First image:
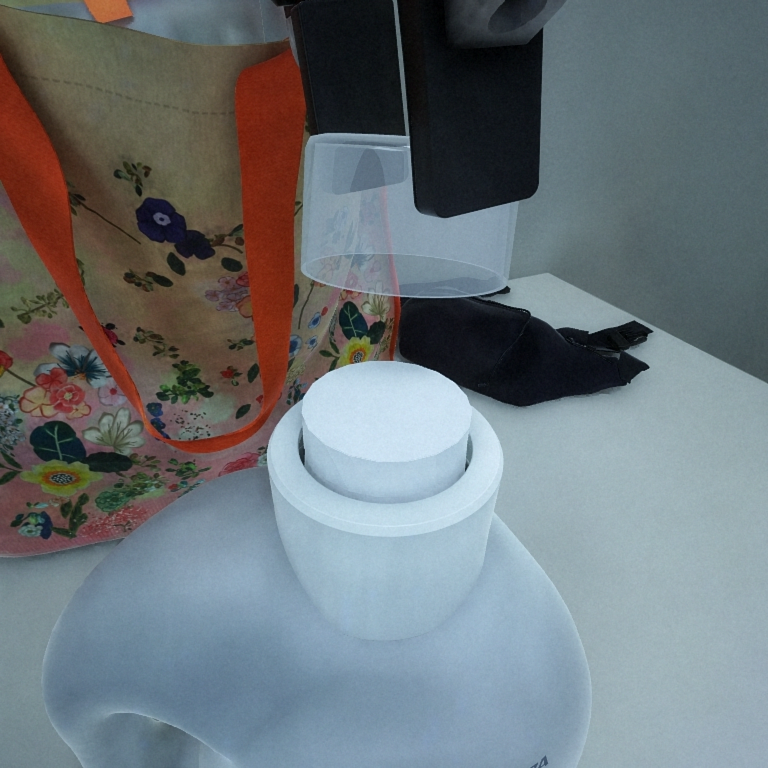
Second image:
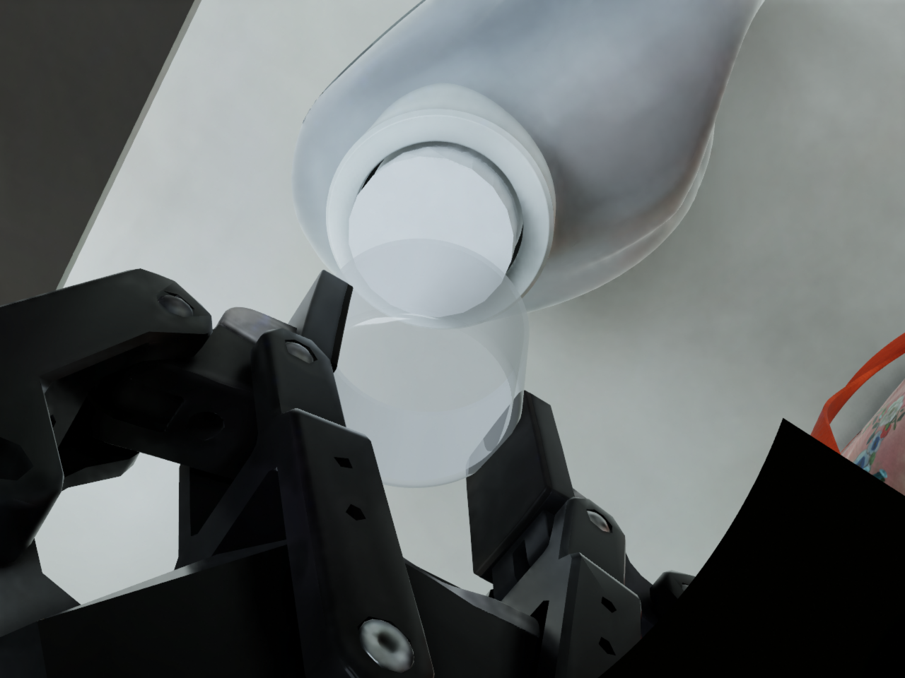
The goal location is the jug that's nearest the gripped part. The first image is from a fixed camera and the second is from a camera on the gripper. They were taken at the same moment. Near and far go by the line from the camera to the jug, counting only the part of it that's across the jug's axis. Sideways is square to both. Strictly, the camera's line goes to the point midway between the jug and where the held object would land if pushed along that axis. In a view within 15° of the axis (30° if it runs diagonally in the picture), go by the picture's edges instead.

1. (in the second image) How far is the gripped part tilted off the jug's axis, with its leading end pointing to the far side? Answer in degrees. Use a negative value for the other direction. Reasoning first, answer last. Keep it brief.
If it were straight, the gripped part would be seen about 26° from end-on
It's seen about 34° from end-on
Its rear end leans 34 - 26 = 8° to the far side, so its leading end points to the near side
Answer: -8

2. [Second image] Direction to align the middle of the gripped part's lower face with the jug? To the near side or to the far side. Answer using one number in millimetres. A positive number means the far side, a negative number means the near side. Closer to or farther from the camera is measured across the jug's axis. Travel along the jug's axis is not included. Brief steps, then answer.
The second image: leading end at (423, 331), jug at (429, 240)
The first image: leading end at (404, 272), jug at (386, 403)
Let g be the gap along the axis, d the offset away from the second image's camera, and s the offset to the right in the second image
s ≈ 8.4 mm
In the second image it looks 17.6 mm out along the axis: 0.35 g + 0.94 d - 0.05 s = 17.6
In the first image it looks 29.5 mm out along the axis: 0.8 g + 0.35 d + 0.48 s = 29.5
Solving: g = 28.0 mm, d = 8.7 mm
Answer: -8.7

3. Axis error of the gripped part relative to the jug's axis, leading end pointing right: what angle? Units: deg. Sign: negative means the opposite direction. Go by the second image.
-8
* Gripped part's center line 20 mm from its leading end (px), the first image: (411, 177)
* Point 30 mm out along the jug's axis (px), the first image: (393, 284)
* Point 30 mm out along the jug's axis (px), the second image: (404, 283)
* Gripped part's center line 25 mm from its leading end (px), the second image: (408, 402)
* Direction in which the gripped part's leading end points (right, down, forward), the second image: [0.09, -0.55, 0.83]
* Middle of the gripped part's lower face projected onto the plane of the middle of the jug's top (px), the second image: (444, 287)
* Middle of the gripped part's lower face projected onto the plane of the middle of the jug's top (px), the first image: (397, 375)

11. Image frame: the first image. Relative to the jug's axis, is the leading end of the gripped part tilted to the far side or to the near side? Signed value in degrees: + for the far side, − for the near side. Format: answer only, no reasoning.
-11

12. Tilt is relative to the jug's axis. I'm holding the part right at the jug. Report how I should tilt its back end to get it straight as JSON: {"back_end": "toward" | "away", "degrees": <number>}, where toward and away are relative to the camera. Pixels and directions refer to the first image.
{"back_end": "toward", "degrees": 11}
